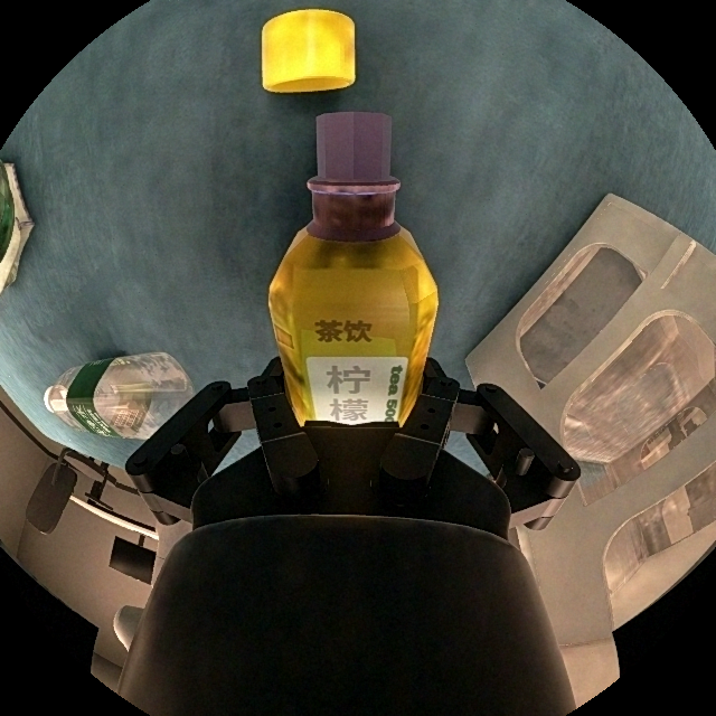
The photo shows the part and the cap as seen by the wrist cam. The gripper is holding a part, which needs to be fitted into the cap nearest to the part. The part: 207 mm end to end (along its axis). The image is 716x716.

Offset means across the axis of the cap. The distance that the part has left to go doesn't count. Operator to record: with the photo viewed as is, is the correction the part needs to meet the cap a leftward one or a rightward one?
Leftward

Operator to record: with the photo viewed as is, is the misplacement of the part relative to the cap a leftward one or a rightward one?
Rightward
